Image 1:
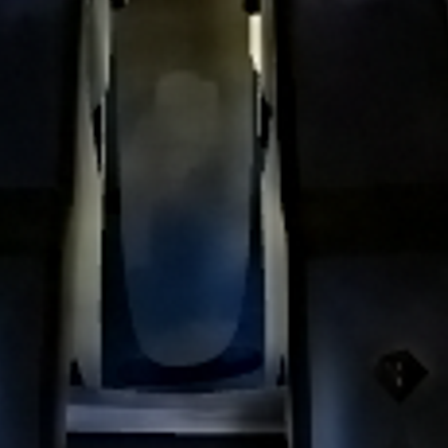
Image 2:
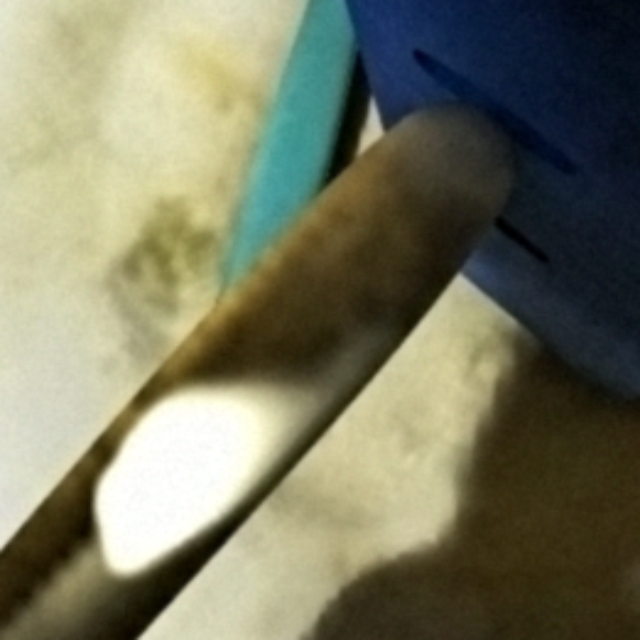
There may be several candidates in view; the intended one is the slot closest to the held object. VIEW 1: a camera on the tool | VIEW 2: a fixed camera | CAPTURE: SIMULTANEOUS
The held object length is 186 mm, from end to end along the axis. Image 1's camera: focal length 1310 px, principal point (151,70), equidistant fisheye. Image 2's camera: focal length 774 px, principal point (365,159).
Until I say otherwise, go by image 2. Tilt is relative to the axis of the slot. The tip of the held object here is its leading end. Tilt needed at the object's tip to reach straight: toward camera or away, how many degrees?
Away, 5°
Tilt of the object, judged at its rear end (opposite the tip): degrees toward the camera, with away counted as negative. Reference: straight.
-5°
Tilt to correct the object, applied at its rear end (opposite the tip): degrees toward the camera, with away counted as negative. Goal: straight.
5°
